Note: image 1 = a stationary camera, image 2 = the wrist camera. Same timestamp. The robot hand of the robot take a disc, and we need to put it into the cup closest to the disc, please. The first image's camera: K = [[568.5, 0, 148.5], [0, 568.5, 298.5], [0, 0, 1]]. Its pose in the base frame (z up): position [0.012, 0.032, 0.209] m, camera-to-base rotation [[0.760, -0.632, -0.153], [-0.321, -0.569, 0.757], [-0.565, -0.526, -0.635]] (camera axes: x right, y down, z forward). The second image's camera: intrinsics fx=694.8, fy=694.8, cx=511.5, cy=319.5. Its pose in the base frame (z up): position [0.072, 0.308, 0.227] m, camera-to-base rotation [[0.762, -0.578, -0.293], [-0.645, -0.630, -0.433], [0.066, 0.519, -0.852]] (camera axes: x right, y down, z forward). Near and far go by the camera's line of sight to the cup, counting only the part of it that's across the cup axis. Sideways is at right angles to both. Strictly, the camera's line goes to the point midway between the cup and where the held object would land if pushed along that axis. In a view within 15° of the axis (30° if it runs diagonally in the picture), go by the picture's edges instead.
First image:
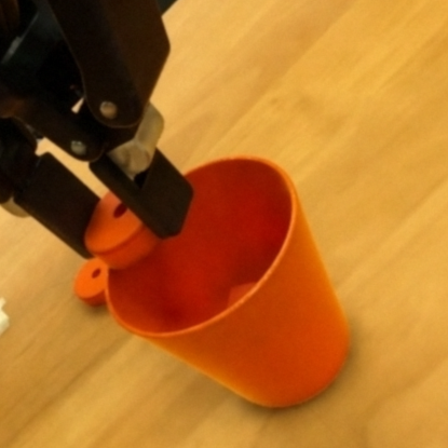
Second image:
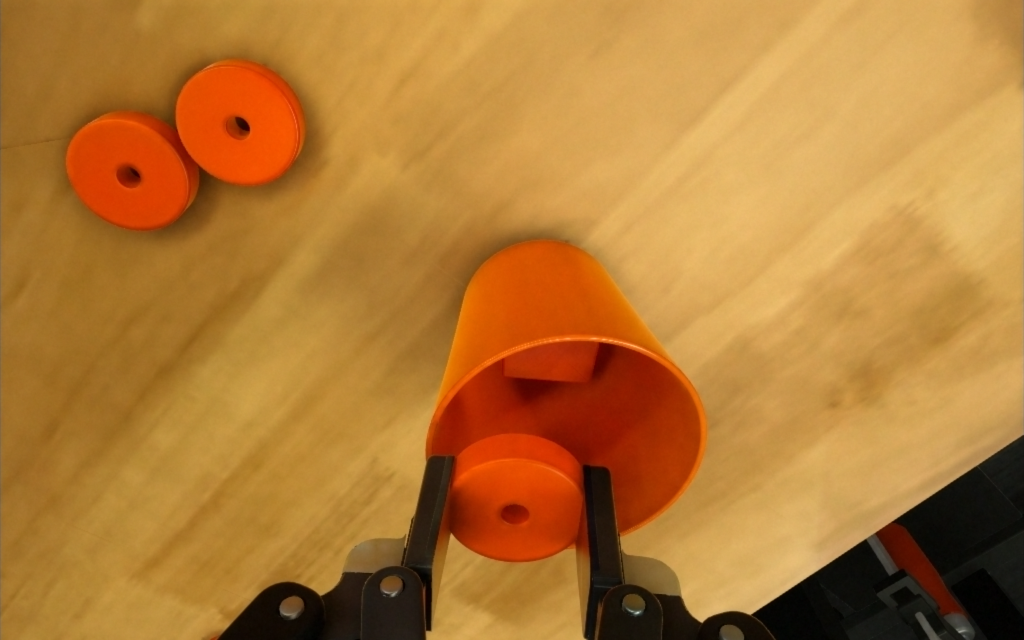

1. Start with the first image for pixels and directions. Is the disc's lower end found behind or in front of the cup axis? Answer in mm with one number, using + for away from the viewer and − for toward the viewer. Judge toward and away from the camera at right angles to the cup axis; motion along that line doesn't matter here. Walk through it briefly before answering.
The first image: leading end at [140, 226], cup at [191, 240]
The second image: leading end at [516, 485], cup at [567, 454]
Let g be the gap along the axis, d the offset away from the first image's camera, and s the offset to the right in the first image
s ≈ -10.2 mm
In the first image it looks 15.8 mm out along the axis: 0.79 g + 0.62 d + 0.02 s = 15.8
In the second image it looks 5.5 mm out along the axis: 0.68 g - 0.61 d - 0.4 s = 5.5
Solving: g = 11.8 mm, d = 10.8 mm
=> 10.8

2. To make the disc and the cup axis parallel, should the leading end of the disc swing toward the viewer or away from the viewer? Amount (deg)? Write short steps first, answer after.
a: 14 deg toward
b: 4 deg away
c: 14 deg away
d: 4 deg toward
If it were straight, the disc would be seen about 56° from end-on
It's seen about 60° from end-on
Its rear end leans 60 - 56 = 4° away from the viewer, so its leading end points toward the viewer
=> b

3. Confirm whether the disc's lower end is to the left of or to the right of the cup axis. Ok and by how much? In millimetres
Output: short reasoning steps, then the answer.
Leading end at [140, 226], cup at [191, 240]
Gap along the axis ≈ 11.8 mm
Pushed straight in, it lands at [158, 245]
Its miss has a component of 28.4 px to the left
Scale that way ≈ 2.77 px/mm
Offset = 28.4 / 2.77 = 10.3 mm
=> Left, 10.3 mm

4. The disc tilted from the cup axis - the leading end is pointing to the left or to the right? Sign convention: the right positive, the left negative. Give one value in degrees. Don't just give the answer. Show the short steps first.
Leading end at [140, 226]
10 mm back along its center line: [121, 209]
If it were straight, that would be at [123, 209]
The difference has a component of 2.2 px to the left
At about 2.89 px/mm, that's 2.2 / 2.89 = 0.8 mm
Its rear end leans asin(0.8 / 10) = 5° that way, so its leading end points to the right
=> 5

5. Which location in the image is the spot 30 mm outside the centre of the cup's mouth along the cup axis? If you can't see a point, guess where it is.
[143, 184]

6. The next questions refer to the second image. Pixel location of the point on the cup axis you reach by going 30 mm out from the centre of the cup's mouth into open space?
[583, 539]

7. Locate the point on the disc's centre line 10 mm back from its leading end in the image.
[515, 514]

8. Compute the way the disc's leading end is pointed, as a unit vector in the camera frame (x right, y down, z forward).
[0.03, -0.53, 0.85]

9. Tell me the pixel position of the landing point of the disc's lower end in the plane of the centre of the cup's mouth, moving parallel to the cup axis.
[513, 454]

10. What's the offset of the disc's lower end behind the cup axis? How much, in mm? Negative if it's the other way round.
-2.6

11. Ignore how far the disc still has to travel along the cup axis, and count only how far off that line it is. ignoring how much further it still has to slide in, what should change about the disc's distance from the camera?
make it farther
